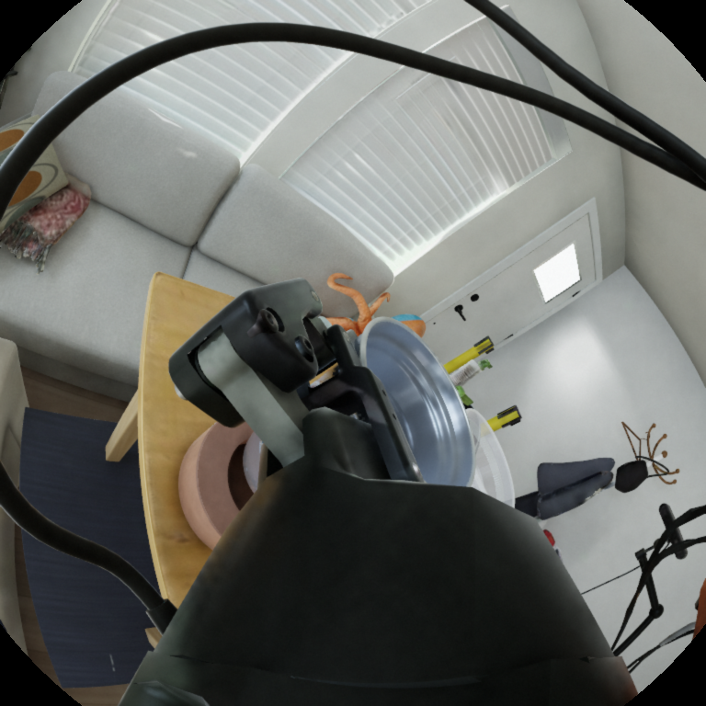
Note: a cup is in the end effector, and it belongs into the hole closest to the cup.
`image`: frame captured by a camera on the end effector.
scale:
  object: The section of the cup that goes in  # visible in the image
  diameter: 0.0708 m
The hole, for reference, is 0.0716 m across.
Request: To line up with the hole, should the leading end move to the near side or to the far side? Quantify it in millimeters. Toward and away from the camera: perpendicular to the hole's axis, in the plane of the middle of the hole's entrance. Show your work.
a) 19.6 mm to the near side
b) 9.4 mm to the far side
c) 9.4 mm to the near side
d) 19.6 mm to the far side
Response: Leading end at [282, 468], hole at [273, 482]
Gap along the axis ≈ 4.7 mm
Pushed straight in, it lands at [278, 469]
Its miss has a component of 10.2 px to the far side
Scale that way ≈ 1.09 px/mm
Offset = 10.2 / 1.09 = 9.4 mm
Answer: c
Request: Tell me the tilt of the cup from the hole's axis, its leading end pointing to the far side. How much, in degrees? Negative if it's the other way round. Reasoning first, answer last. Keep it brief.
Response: Leading end at [282, 468]
50 mm back along its center line: [328, 449]
If it were straight, that would be at [329, 447]
The difference has a component of 1.2 px to the near side
At about 1.09 px/mm, that's 1.2 / 1.09 = 1.1 mm
Its tail end leans asin(1.1 / 50) = 1° that way, so its leading end points to the far side
Answer: 1
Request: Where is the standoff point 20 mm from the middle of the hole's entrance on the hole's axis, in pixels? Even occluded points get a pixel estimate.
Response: [289, 476]
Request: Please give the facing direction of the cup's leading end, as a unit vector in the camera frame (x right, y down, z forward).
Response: [-0.72, 0.48, 0.51]
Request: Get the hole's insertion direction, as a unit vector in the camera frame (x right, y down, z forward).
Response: [-0.72, 0.50, 0.48]
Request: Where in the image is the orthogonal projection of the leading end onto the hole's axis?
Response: [276, 481]
